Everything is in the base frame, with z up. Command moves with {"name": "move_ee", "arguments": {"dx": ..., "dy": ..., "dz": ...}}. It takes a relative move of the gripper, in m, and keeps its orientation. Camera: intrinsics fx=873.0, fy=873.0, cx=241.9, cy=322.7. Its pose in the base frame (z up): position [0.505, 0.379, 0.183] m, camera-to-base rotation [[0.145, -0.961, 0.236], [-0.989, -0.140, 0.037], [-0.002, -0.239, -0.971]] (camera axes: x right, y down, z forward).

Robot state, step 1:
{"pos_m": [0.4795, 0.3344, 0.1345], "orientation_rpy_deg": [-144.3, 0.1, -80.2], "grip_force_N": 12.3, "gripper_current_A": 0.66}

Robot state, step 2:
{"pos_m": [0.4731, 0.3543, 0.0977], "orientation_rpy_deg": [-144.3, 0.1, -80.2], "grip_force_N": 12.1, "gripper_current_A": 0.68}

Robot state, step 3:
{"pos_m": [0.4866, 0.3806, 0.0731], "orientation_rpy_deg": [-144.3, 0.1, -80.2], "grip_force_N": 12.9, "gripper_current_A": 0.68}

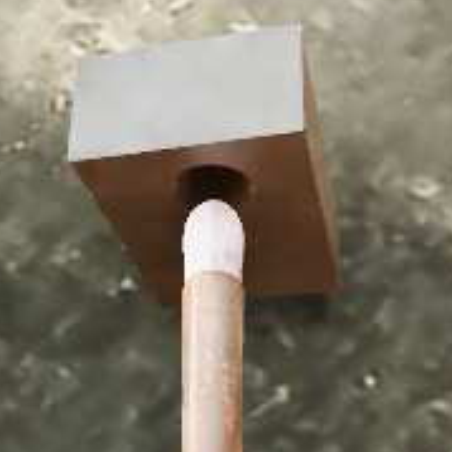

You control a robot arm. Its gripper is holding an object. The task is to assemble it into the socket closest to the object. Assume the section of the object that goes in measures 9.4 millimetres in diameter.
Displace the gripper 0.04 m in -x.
{"name": "move_ee", "arguments": {"dx": -0.0400, "dy": 0.0000, "dz": 0.0000}}

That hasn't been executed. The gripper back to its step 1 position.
{"name": "move_ee", "arguments": {"dx": -0.0071, "dy": -0.0462, "dz": 0.0614}}
